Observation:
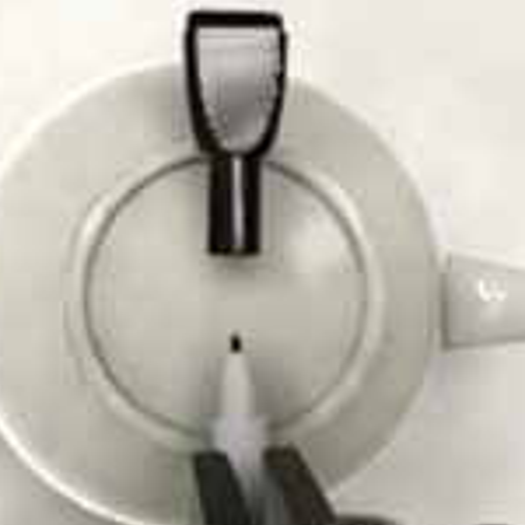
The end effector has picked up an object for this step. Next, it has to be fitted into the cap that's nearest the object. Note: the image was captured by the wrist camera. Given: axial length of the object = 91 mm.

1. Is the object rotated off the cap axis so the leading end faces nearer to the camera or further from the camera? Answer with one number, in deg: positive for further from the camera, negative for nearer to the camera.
3

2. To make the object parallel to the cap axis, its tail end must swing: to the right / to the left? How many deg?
4 degrees left

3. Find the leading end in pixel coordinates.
x=234, y=331

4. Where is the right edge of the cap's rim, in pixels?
x=254, y=256

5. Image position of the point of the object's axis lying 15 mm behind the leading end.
x=239, y=412

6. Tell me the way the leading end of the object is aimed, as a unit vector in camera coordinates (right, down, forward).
[-0.06, -0.99, -0.14]

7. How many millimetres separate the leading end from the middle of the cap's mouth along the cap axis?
13.9 mm

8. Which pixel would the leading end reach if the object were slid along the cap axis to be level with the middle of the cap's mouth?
x=235, y=255
